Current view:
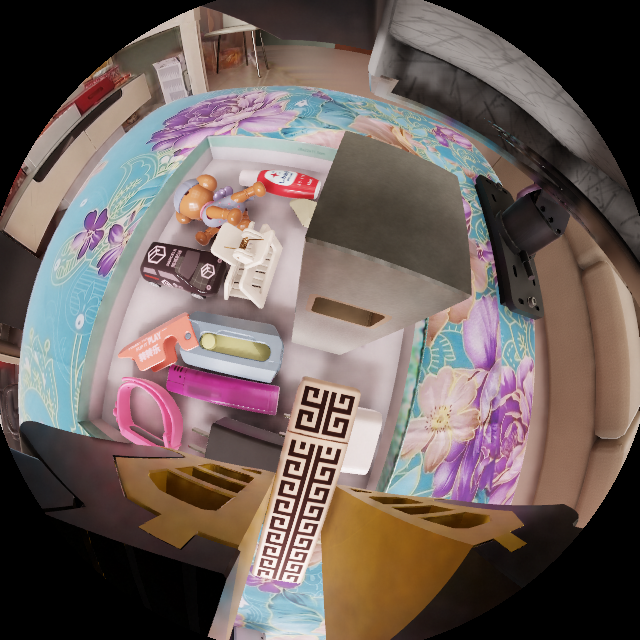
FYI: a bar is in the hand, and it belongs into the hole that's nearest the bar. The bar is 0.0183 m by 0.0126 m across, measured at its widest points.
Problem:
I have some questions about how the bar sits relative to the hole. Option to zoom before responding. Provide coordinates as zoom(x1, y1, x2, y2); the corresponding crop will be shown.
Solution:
zoom(130, 270, 500, 640)
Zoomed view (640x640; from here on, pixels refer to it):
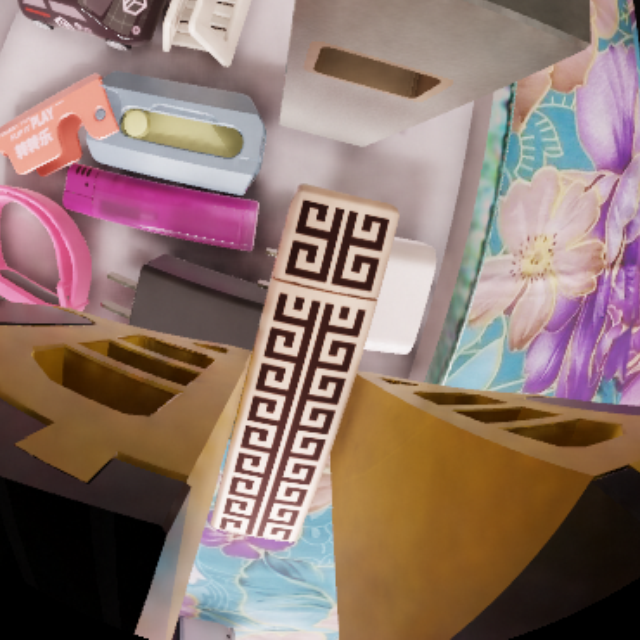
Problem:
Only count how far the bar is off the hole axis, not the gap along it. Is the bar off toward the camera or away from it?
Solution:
away
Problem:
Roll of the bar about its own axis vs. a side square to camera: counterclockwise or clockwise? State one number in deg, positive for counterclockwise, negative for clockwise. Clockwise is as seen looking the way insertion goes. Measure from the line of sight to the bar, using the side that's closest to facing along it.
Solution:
-7.9
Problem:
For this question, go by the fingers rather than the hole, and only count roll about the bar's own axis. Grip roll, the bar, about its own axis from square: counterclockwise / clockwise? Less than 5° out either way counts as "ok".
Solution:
ok
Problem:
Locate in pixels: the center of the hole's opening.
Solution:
(373, 75)
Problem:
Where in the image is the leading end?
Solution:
(346, 194)
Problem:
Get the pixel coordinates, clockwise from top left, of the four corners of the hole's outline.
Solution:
(322, 44), (444, 80), (413, 99), (312, 71)
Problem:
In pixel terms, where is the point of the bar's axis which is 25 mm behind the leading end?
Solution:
(313, 324)
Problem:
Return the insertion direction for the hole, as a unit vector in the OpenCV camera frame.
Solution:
[0.24, -0.94, 0.26]
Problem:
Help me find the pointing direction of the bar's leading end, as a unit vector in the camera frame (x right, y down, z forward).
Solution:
[0.24, -0.94, 0.25]
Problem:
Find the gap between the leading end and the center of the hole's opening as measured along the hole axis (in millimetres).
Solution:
21 mm
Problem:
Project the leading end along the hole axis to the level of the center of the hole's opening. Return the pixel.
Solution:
(373, 81)
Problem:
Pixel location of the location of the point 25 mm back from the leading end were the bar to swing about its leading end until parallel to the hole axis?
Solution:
(313, 324)
